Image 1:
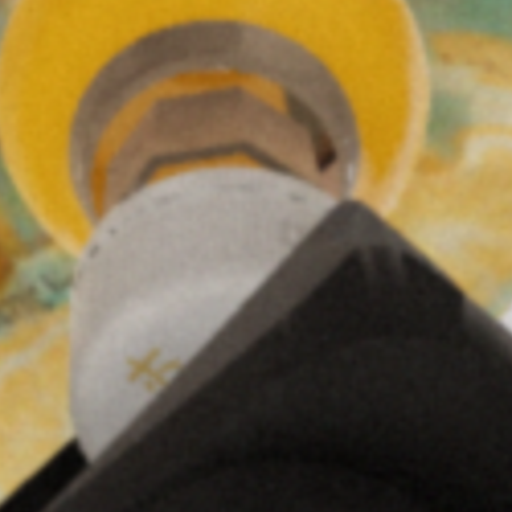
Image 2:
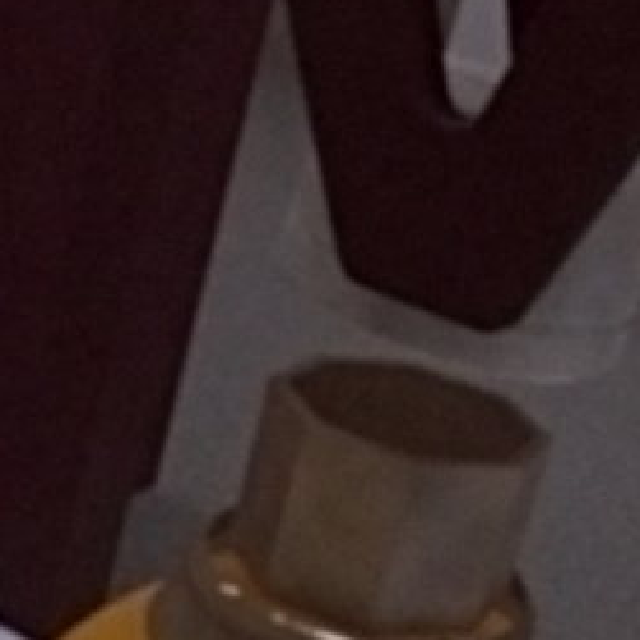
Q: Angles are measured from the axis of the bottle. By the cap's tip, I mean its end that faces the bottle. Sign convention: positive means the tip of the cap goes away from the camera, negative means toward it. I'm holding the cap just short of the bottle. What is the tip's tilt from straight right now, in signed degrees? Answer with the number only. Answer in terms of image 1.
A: -3.3
